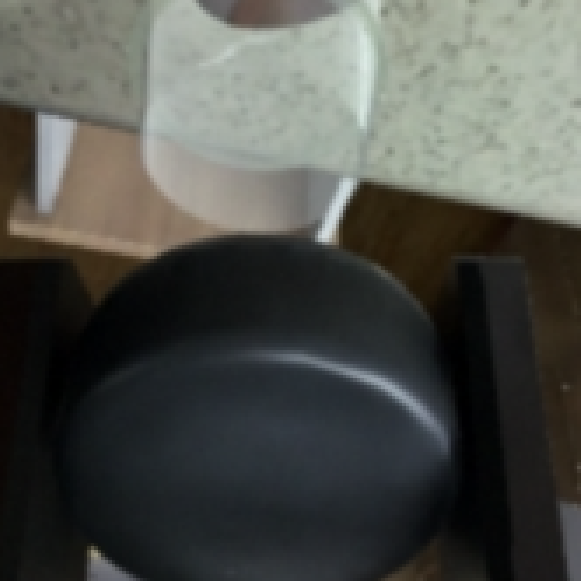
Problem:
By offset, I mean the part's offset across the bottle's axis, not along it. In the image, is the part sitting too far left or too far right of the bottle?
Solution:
Right

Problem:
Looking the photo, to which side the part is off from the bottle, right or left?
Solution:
Right

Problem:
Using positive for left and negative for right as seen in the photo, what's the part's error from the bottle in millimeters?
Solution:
-2.9 mm

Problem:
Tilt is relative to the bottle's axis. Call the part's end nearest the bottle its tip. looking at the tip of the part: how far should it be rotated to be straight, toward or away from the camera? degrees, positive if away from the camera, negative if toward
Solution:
-17.2°

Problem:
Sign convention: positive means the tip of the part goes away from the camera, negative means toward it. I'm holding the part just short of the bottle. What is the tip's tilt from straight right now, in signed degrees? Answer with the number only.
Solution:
17.2

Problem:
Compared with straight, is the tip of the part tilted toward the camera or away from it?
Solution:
The tip is tilted 17.2° away from the camera.
